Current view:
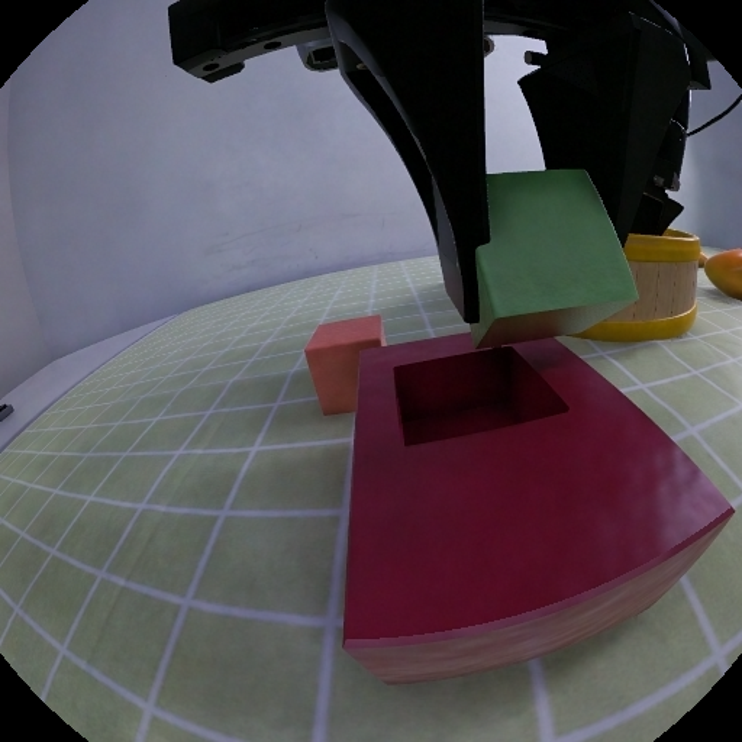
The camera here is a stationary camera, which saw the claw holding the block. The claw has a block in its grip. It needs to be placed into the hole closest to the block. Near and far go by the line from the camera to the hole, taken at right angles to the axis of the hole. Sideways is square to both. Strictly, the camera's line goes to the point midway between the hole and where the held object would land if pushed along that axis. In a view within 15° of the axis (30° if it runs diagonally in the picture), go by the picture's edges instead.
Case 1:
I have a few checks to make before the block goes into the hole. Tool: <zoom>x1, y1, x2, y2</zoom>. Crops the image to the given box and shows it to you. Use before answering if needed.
<zoom>302, 180, 742, 620</zoom>
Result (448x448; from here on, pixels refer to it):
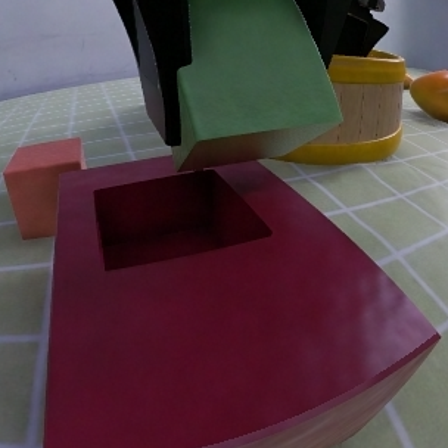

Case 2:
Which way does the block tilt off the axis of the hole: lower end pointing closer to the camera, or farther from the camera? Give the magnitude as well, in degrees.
Closer, 32°

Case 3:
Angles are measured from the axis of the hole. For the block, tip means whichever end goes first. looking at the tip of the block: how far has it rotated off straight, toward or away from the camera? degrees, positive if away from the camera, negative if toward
-32°

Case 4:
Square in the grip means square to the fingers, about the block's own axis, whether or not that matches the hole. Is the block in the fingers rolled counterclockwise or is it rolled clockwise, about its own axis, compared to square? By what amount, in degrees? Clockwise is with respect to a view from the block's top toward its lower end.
Clockwise, 7°

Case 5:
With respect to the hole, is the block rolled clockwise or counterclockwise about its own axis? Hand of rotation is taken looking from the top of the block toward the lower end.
Clockwise

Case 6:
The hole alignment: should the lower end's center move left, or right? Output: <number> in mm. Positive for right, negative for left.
-20.1

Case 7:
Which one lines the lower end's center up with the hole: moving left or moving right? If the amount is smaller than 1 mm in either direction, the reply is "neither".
Left

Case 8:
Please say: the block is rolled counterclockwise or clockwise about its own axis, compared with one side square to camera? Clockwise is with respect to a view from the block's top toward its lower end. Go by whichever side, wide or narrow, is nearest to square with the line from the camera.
Counterclockwise

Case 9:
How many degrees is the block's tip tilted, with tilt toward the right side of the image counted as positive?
12°

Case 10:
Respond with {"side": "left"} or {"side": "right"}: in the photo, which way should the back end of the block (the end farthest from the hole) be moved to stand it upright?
{"side": "right"}
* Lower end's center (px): [251, 149]
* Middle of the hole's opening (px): [171, 209]
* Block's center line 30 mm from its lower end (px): [218, 41]
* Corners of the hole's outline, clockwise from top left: [90, 189], [213, 168], [276, 235], [101, 271]
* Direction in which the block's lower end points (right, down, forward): [0.14, 0.98, -0.14]
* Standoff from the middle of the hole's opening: 13.4 mm
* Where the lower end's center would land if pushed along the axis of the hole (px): [249, 199]
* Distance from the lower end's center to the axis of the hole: 21.0 mm
